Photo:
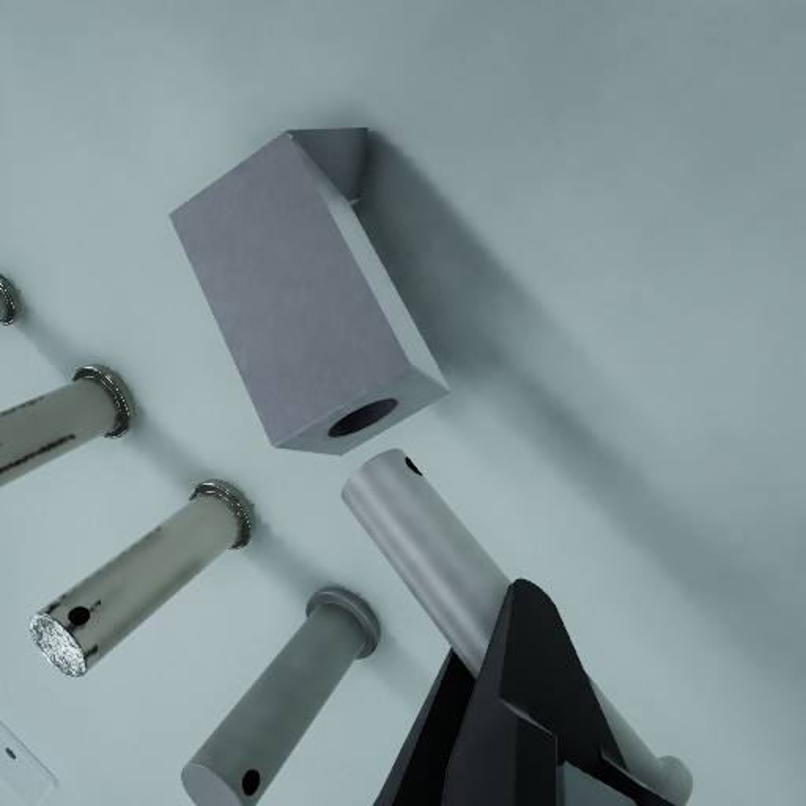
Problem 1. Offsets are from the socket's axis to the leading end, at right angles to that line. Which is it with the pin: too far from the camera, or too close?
Too close to the camera, 2 mm.

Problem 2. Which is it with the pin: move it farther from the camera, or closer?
Move it farther from the camera, 2 mm.

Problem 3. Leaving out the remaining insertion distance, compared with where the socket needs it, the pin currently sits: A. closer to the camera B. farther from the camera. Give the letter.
A

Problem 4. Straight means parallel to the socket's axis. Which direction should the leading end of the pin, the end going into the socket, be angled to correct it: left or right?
right

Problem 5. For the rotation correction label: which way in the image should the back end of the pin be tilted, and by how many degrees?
Left, 12°

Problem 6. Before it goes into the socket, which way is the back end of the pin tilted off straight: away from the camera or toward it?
The back end is tilted 10° toward the camera.

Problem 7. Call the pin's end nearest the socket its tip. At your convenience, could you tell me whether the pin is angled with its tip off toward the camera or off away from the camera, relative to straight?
Away

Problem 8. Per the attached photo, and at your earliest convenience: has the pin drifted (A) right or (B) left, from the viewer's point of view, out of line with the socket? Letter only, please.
B

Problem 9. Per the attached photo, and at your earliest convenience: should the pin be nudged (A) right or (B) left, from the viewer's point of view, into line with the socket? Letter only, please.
A
